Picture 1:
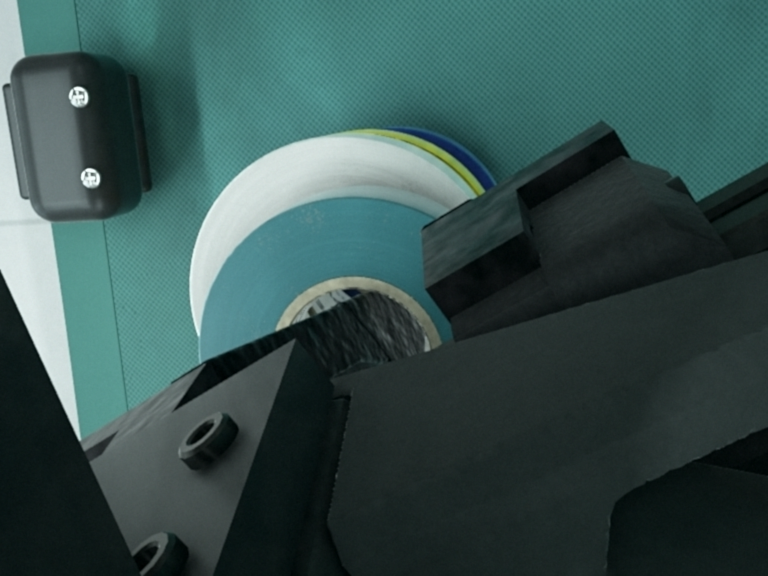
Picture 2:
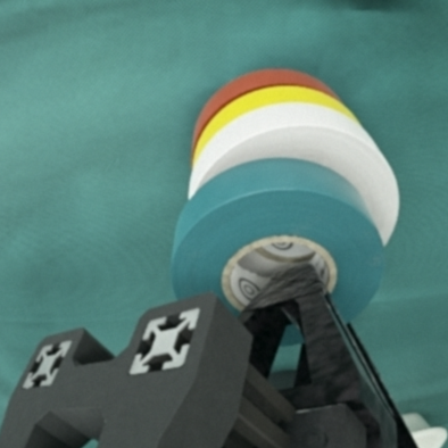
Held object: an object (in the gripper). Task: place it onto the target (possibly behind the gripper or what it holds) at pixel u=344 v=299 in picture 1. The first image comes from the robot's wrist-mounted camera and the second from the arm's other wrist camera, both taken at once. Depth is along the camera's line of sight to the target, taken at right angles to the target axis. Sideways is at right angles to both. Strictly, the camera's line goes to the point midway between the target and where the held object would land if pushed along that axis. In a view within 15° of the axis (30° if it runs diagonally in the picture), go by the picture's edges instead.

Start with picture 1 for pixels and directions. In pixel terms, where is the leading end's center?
(369, 334)
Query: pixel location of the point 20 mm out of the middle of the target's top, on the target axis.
(328, 321)
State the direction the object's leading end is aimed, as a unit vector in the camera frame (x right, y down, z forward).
[0.13, -0.25, 0.96]
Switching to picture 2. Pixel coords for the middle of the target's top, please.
(296, 224)
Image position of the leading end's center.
(274, 244)
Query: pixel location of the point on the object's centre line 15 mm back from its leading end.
(278, 273)
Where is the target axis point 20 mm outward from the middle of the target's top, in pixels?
(305, 261)
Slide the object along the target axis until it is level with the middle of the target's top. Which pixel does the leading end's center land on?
(273, 238)
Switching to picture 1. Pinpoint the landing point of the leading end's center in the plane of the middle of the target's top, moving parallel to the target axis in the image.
(371, 330)
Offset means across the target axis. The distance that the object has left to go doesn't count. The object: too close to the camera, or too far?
Too far
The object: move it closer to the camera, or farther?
Closer
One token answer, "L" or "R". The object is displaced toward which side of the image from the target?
R
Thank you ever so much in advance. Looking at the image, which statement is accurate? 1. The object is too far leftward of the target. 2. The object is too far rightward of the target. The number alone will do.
2
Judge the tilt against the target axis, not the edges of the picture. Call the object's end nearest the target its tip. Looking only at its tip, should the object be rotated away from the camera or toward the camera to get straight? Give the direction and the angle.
Away from the camera, 2°
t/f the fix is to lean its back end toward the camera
true
